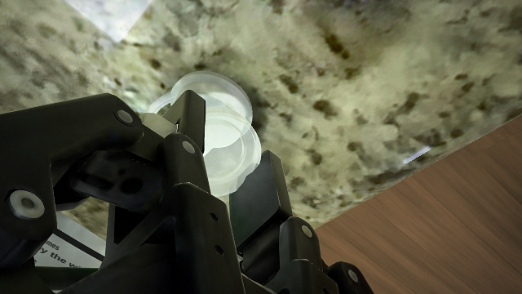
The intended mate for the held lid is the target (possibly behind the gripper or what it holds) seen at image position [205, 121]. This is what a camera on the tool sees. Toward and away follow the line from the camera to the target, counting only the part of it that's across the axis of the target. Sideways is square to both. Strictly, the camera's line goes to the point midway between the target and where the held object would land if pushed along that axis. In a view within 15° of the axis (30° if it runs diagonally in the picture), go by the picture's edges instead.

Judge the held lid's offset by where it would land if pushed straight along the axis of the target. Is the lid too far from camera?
Yes
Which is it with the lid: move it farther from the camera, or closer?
Move it closer to the camera, 1.3 mm.
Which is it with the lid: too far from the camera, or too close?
Too far from the camera, 1.3 mm.
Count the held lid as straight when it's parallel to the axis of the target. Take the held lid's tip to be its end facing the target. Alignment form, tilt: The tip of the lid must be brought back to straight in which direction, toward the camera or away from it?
The tip must be brought back 24° toward the camera.
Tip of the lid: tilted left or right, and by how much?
Left by 13°
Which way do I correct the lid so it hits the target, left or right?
left
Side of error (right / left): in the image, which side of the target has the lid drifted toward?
Right
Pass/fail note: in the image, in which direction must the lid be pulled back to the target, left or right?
Left
